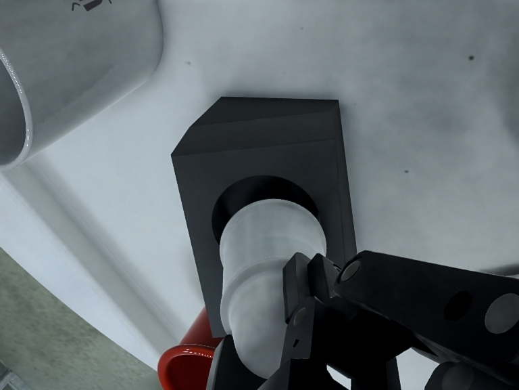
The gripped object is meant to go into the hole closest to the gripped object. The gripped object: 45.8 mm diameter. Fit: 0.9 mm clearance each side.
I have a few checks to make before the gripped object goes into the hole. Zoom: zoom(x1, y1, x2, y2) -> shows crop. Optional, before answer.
zoom(130, 80, 440, 390)
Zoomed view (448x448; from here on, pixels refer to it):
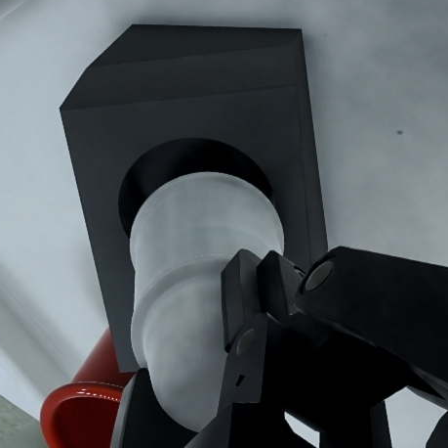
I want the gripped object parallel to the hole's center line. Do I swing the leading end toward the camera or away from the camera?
Toward
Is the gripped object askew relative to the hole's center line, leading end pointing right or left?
Left
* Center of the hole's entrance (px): x=196, y=209
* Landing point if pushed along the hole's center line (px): x=207, y=233
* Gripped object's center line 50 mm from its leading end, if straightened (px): x=194, y=355
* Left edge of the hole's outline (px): x=118, y=199
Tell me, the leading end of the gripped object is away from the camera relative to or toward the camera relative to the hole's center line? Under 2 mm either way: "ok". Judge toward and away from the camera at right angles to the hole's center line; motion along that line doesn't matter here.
Away
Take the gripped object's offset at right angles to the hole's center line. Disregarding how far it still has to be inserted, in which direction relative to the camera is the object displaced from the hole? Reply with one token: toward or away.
away
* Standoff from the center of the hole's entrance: 6 mm
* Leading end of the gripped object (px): x=206, y=243
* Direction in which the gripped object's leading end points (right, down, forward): [-0.02, -0.33, 0.94]
